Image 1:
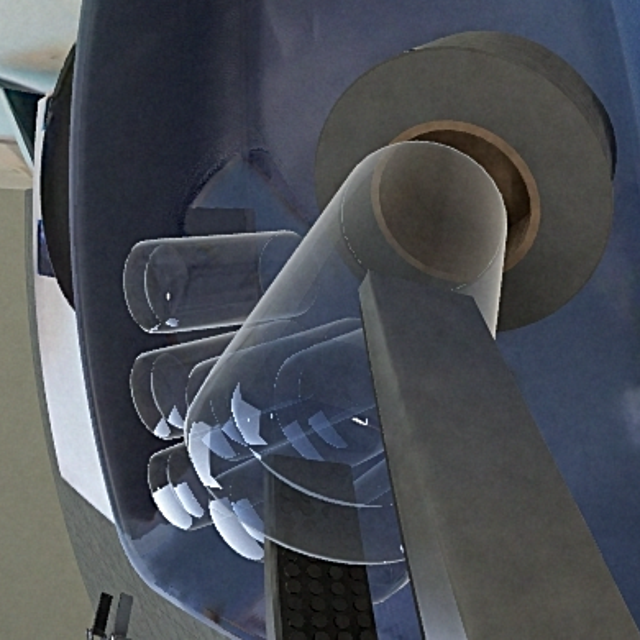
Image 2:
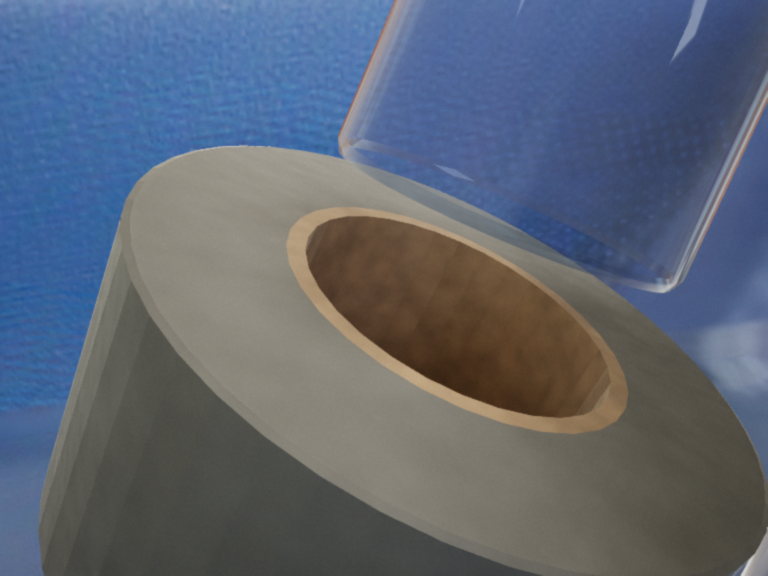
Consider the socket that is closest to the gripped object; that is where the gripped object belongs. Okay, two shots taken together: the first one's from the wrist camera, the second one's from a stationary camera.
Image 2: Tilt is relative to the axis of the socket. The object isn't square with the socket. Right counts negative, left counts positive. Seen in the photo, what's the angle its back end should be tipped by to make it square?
-5°
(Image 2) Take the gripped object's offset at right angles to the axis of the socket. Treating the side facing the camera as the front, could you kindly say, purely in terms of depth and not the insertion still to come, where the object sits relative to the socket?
In front of it
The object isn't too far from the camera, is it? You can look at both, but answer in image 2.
No, it isn't.
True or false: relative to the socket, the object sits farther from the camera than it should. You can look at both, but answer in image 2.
False
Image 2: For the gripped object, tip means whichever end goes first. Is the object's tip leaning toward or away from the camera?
It's leaning toward the camera.
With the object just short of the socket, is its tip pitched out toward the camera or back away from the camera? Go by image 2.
Out toward the camera
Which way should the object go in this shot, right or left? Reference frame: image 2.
It should go right.
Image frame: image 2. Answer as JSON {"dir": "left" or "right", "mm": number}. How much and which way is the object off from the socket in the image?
{"dir": "left", "mm": 1.1}
